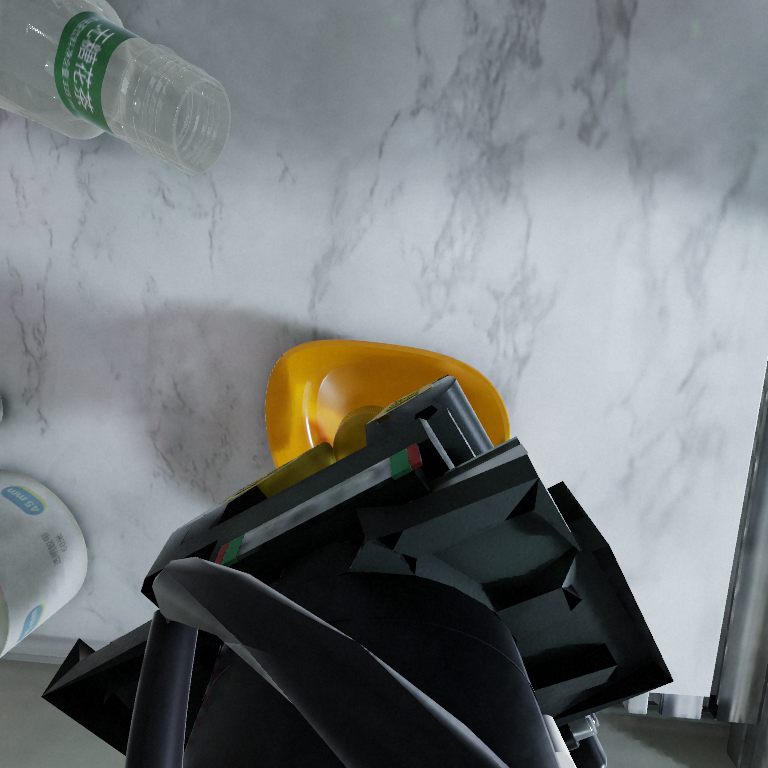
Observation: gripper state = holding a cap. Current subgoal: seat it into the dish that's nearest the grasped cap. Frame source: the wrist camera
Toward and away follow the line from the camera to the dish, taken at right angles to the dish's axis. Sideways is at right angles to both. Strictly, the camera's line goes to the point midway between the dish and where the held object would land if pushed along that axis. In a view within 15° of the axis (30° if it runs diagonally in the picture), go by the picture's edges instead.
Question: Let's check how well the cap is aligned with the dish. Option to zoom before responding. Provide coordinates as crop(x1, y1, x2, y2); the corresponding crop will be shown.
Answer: crop(170, 150, 610, 590)
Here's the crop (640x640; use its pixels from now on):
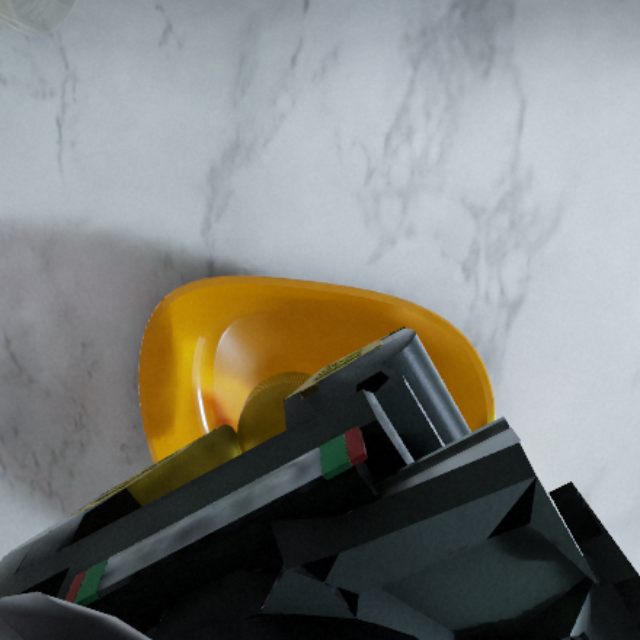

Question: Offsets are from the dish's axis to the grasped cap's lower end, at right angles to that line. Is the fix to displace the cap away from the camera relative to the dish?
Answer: Yes

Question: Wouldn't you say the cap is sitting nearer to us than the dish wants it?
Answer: Yes
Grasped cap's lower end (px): [293, 421]
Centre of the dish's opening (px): [300, 436]
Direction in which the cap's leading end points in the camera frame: [0.04, -0.23, 0.97]
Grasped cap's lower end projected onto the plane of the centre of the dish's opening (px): [296, 414]
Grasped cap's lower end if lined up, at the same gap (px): [297, 443]
